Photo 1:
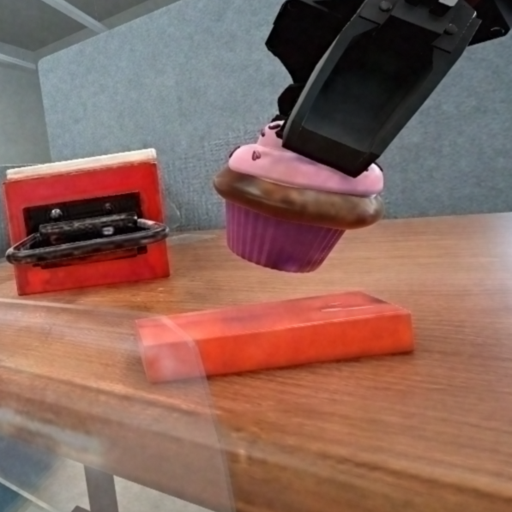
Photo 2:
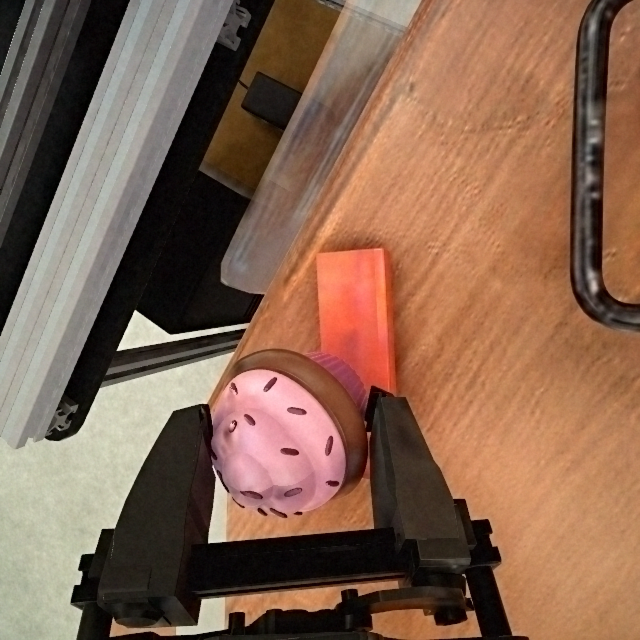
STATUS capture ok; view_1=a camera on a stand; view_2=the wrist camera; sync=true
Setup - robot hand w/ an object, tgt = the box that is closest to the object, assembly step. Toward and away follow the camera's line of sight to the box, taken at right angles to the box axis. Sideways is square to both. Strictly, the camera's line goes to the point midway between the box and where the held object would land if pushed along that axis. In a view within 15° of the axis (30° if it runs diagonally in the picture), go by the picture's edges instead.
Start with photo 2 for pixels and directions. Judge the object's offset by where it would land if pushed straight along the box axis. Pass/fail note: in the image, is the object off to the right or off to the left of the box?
Off to the left

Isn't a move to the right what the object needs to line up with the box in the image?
Yes

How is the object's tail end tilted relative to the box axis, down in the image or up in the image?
down

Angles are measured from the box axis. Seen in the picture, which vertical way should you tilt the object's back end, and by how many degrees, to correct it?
Up, 15°

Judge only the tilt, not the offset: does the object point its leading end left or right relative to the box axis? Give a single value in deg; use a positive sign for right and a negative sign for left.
13

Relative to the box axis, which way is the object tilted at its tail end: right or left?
left

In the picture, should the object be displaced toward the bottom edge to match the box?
No

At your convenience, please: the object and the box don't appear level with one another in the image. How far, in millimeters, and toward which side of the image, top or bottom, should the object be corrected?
Toward the top, 5.2 mm
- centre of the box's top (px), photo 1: (259, 315)
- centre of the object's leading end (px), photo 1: (270, 255)
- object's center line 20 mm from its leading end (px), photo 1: (285, 203)
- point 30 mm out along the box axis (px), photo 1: (249, 237)
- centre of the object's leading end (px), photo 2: (329, 390)
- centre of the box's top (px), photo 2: (354, 366)
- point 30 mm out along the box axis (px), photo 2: (334, 380)
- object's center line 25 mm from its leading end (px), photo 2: (290, 427)
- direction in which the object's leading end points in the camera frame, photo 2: [0.49, -0.32, 0.81]
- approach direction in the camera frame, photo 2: [0.30, -0.06, 0.95]
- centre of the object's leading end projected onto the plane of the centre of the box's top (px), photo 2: (345, 378)
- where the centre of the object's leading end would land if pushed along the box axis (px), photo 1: (277, 316)
